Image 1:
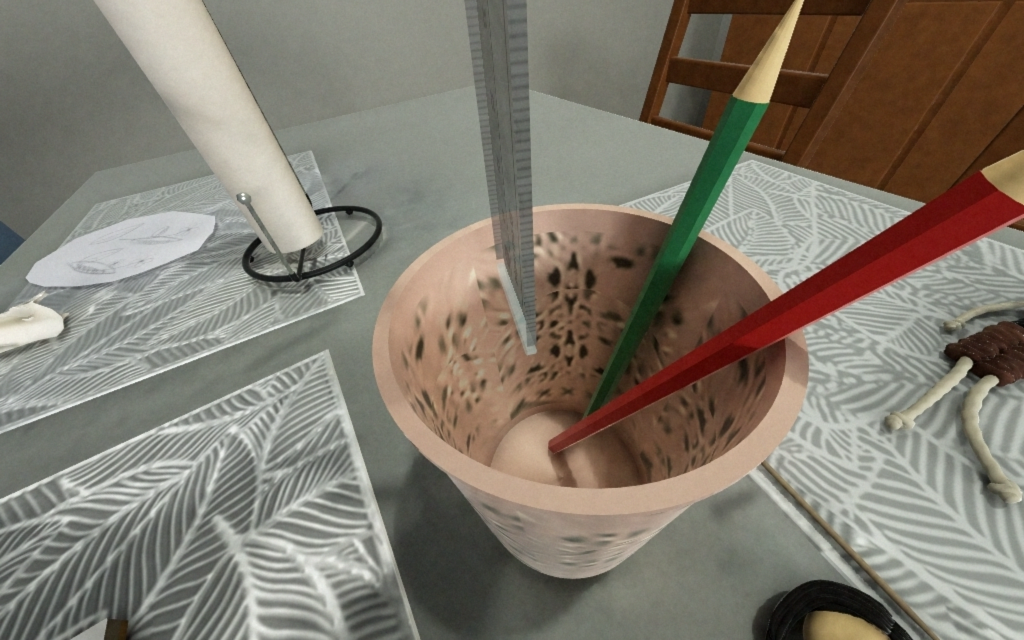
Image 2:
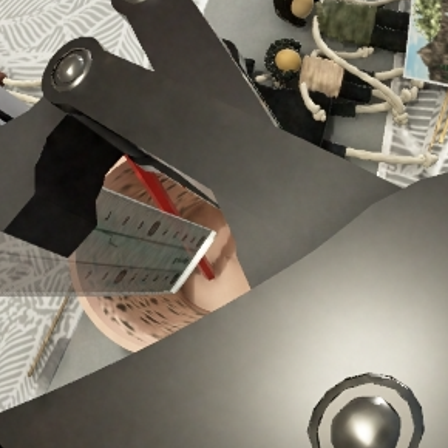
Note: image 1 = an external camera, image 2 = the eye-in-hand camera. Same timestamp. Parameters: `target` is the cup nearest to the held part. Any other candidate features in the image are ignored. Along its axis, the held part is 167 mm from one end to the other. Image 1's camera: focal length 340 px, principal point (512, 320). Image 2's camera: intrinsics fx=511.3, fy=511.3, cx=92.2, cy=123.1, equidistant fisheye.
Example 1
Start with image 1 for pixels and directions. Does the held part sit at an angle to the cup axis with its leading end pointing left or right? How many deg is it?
left, 1°
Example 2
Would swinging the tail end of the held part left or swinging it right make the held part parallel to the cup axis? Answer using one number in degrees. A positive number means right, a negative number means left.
-1
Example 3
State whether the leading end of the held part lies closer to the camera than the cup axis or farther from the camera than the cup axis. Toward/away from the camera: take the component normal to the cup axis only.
closer
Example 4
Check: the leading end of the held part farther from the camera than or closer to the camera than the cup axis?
closer
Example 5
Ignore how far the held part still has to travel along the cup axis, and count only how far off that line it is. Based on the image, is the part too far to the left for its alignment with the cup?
Yes
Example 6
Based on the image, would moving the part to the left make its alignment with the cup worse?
Yes
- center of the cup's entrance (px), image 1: (570, 296)
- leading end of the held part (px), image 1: (514, 310)
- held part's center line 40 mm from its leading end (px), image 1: (496, 107)
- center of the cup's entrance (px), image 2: (167, 247)
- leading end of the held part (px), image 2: (195, 262)
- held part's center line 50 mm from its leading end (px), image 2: (150, 256)
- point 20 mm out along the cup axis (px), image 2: (150, 245)
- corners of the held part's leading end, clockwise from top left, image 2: (214, 232), (217, 234), (176, 292), (173, 289)
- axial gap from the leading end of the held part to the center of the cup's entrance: 2 mm
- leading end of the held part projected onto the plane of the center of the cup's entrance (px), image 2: (196, 262)
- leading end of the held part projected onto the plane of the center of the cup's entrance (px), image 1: (515, 316)
